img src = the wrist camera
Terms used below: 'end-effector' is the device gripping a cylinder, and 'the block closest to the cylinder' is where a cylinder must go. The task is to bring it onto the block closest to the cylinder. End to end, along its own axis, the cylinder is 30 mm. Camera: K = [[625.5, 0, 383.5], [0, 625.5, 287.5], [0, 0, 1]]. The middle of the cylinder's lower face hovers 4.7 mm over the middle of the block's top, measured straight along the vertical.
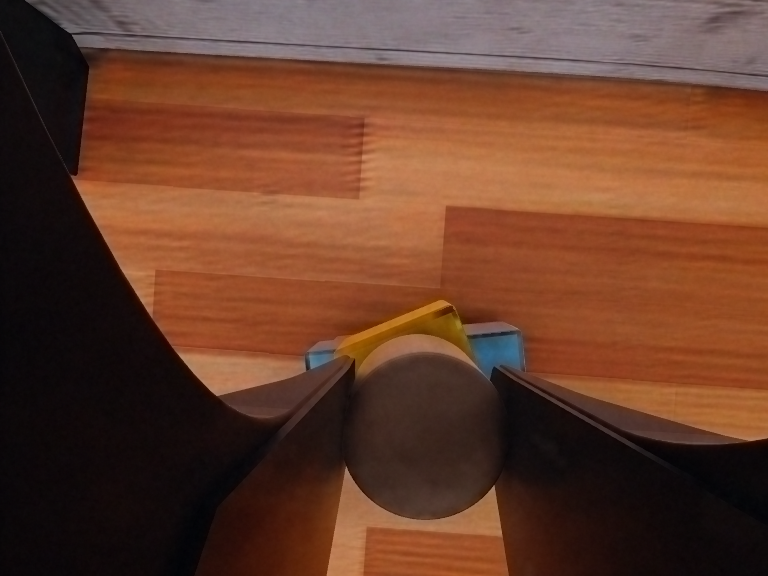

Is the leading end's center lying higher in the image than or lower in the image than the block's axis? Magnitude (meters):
0.002 m lower
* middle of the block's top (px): [416, 388]
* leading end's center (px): [417, 400]
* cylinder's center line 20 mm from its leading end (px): [421, 422]
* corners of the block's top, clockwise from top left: [330, 353], [453, 303], [503, 423], [380, 472]
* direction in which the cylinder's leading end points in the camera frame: [0.01, -0.03, 1.00]
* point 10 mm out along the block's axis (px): [418, 396]
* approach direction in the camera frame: [0.02, -0.02, 1.00]
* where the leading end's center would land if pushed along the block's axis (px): [416, 396]
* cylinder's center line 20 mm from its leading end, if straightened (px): [421, 421]
